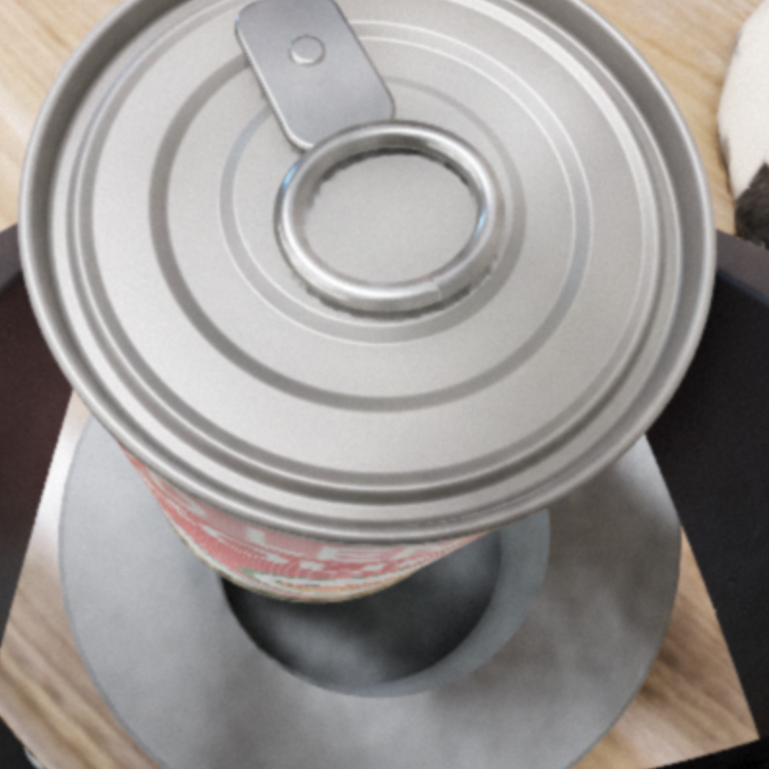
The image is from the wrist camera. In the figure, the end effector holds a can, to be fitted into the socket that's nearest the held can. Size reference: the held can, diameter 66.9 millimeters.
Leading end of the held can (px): [316, 436]
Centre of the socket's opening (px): [385, 531]
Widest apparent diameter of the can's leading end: 335 px
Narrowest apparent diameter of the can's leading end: 316 px
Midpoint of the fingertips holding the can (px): [328, 236]
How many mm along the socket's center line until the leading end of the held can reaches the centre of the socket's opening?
Unclear from nearly end-on: probably 0 to 18 mm. A look from the side would help.
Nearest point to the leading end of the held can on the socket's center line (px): [387, 529]
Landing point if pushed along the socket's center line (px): [314, 440]
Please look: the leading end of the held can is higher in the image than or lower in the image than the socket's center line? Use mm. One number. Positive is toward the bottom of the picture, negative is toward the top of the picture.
-19
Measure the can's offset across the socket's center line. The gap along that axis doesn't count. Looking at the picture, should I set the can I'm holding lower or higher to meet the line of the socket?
lower
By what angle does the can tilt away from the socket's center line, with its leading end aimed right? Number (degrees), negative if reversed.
0
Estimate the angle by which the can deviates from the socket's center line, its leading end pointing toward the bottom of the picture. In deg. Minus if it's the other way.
1
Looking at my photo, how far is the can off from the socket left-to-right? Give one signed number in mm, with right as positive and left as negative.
-13 mm
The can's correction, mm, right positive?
13 mm
